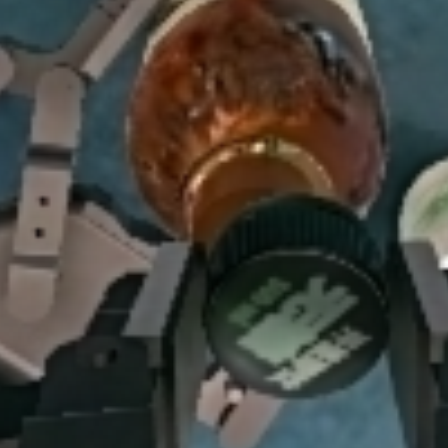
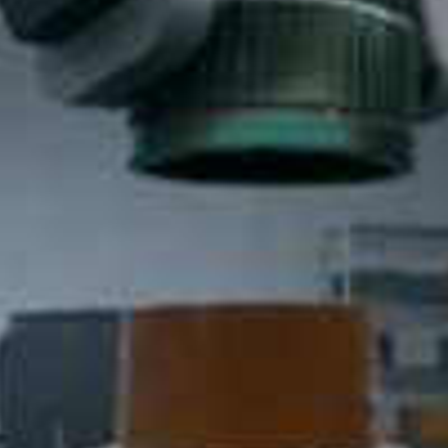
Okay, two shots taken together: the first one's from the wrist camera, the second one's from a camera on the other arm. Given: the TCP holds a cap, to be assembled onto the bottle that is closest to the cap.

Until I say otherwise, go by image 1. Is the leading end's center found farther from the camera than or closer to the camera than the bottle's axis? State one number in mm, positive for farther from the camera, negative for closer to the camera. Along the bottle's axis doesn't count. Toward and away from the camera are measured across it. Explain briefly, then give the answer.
Image 1: leading end at (295, 269), bottle at (255, 247)
Image 2: leading end at (270, 169), bottle at (249, 309)
Let g be the gap along the axis, d the offset away from image 1's camera, and s the offset to the right in image 1
s ≈ 7.4 mm
In image 1 it looks 3.5 mm out along the axis: 0.51 g + 0.86 d - 0.03 s = 3.5
In image 2 it looks 15.3 mm out along the axis: 1.0 g + 0.04 d - 0.03 s = 15.3
Solving: g = 15.7 mm, d = -5.0 mm
=> -5.0

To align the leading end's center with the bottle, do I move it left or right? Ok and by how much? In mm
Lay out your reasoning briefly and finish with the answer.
Leading end at (295, 269), bottle at (255, 247)
Gap along the axis ≈ 15.8 mm
Pushed straight on, it lands at (295, 225)
Its miss has a component of 39.0 px right
Scale that way ≈ 5.26 px/mm
Offset = 39.0 / 5.26 = 7.4 mm
=> Left, 7.4 mm

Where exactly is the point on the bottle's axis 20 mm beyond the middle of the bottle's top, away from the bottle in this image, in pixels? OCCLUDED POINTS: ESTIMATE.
(251, 307)

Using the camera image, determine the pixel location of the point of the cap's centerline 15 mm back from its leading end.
(295, 323)

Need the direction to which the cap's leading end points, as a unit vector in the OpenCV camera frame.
[-0.02, -0.40, 0.92]

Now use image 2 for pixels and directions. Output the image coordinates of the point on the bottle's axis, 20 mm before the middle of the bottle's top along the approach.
(245, 114)

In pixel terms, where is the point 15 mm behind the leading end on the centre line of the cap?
(270, 37)

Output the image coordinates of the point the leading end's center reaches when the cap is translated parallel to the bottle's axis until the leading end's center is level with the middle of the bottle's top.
(273, 313)
